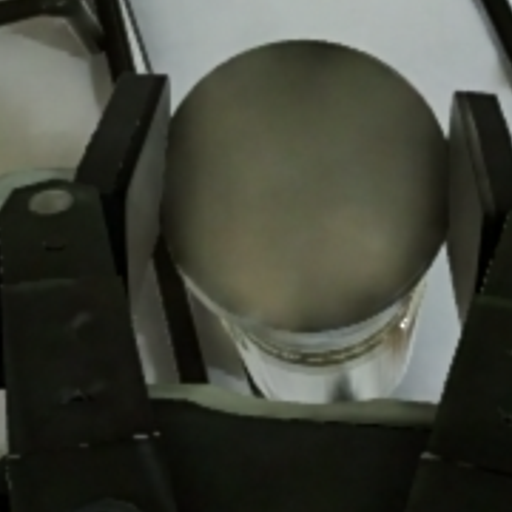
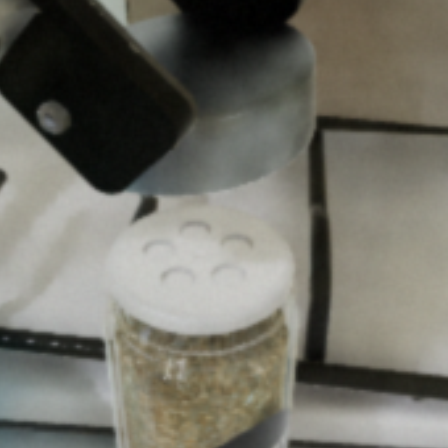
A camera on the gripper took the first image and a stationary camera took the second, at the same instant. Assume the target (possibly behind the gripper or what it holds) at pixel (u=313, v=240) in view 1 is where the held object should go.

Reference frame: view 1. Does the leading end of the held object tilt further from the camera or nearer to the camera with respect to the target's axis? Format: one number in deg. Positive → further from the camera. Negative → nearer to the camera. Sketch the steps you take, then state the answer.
Leading end at (302, 200)
10 mm back along its center line: (304, 184)
If it were straight, that would be at (299, 180)
The difference has a component of 4.6 px nearer to the camera
At about 6.32 px/mm, that's 4.6 / 6.32 = 0.7 mm
Its back end leans asin(0.7 / 10) = 4° that way, so its leading end points further from the camera
So: 4
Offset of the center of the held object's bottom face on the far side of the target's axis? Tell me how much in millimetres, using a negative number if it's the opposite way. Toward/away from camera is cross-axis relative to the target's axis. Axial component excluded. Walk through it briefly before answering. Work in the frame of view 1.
View 1: leading end at (302, 200), target at (313, 240)
View 2: leading end at (191, 126), target at (199, 254)
Let g be the gap along the axis, d the offset away from view 1's camera, and s the offset to the right in view 1
s ≈ -0.8 mm
In view 1 it looks 6.5 mm out along the axis: 0.27 g + 0.96 d + 0.01 s = 6.5
In view 2 it looks 23.6 mm out along the axis: 0.78 g - 0.16 d - 0.6 s = 23.6
Solving: g = 29.3 mm, d = -1.5 mm
So: -1.5
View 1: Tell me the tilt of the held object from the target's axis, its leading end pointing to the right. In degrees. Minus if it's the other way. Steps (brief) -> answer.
Leading end at (302, 200)
10 mm back along its center line: (304, 184)
If it were straight, that would be at (299, 180)
The difference has a component of 4.4 px to the right
At about 6.62 px/mm, that's 4.4 / 6.62 = 0.7 mm
Its back end leans asin(0.7 / 10) = 4° that way, so its leading end points to the left
So: -4
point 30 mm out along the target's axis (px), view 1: (306, 189)
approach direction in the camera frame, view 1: [0.04, 0.41, 0.91]
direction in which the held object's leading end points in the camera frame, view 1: [-0.04, 0.35, 0.93]
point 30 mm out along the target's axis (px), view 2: (197, 126)
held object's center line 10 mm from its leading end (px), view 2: (186, 78)
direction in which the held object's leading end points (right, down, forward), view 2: [0.13, 0.81, 0.57]
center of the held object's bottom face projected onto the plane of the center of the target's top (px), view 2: (194, 250)
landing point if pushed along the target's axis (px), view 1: (310, 248)
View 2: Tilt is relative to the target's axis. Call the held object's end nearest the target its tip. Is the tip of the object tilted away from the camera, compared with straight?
Yes
